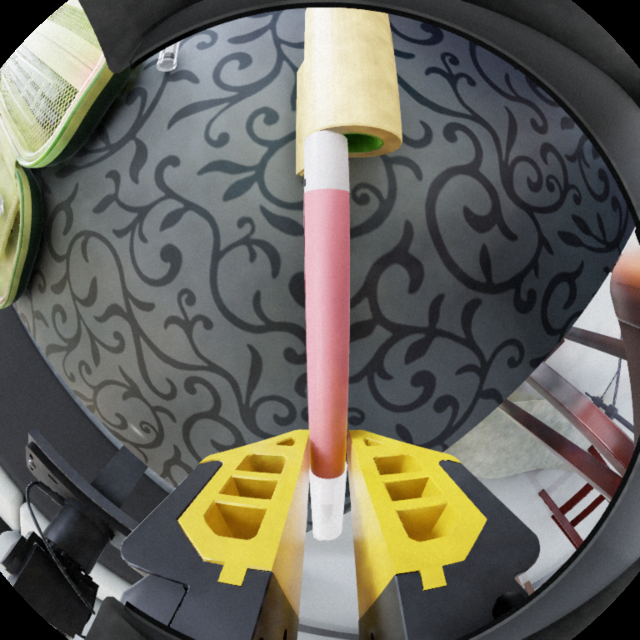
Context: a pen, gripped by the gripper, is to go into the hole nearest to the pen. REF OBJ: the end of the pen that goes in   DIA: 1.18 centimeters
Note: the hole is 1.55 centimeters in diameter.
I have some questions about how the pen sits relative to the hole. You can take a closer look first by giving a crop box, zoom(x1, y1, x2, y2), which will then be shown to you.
zoom(190, 60, 460, 330)
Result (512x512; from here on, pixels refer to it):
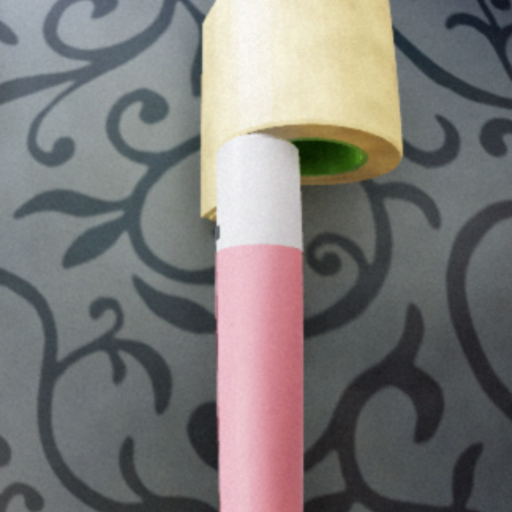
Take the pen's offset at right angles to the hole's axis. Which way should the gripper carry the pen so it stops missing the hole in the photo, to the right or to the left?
It should carry it to the right.
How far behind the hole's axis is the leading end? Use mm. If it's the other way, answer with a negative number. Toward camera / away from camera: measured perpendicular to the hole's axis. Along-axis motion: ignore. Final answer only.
-6.0
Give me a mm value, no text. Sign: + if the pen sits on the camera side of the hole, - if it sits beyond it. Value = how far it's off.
6.0
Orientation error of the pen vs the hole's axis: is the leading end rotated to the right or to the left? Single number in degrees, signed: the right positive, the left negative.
0
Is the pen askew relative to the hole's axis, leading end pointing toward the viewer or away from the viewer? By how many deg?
away, 2°
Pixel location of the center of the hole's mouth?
[309, 158]
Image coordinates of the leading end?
[257, 146]
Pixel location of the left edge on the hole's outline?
[256, 159]
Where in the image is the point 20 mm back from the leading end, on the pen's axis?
[260, 281]
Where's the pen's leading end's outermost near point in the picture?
[255, 130]
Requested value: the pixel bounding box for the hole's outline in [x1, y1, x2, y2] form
[257, 140, 361, 174]
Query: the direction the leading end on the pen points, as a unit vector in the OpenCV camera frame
[-0.01, -0.97, -0.24]
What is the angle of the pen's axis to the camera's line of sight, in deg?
67°
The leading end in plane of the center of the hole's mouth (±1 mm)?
yes
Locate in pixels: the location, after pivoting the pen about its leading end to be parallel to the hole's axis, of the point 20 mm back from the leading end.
[259, 282]
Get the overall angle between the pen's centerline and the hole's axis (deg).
2°
